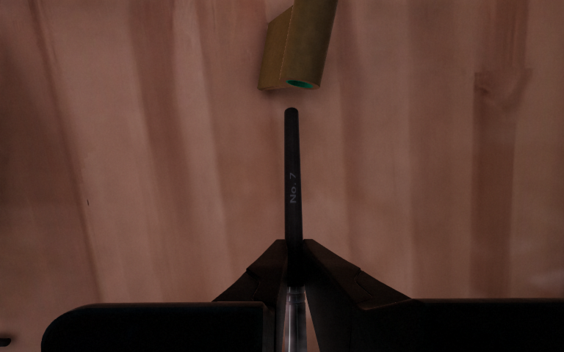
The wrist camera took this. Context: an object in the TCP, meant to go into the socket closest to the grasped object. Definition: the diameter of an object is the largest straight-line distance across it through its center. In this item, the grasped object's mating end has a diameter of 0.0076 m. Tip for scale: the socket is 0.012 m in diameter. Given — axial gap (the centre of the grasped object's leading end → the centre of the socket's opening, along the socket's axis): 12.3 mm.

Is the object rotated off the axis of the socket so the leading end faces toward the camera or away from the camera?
away

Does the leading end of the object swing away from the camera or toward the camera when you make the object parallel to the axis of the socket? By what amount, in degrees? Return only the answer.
toward, 26.5 degrees

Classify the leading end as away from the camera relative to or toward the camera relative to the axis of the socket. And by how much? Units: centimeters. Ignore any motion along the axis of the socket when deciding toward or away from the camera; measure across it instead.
Can't tell exactly from this view: probably between 0.30 cm toward and 0.70 cm away. A closer look or another angle would help.

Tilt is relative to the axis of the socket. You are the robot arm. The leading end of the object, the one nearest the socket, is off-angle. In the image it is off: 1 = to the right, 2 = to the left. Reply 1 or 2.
2

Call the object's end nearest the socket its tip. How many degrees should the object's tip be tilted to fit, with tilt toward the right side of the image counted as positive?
10.9°

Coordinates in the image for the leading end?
(291, 109)

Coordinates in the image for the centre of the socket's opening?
(299, 84)

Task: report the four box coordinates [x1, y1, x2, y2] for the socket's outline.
[287, 80, 311, 87]

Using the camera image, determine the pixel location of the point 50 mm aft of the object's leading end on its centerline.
(293, 208)

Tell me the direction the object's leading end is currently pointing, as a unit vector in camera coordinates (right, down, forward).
[-0.01, -0.95, 0.30]

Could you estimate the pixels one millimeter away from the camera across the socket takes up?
0.4

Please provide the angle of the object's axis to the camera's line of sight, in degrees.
57.6 degrees

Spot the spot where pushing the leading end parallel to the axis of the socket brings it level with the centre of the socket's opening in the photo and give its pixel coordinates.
(296, 83)

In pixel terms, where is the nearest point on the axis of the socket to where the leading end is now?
(294, 109)
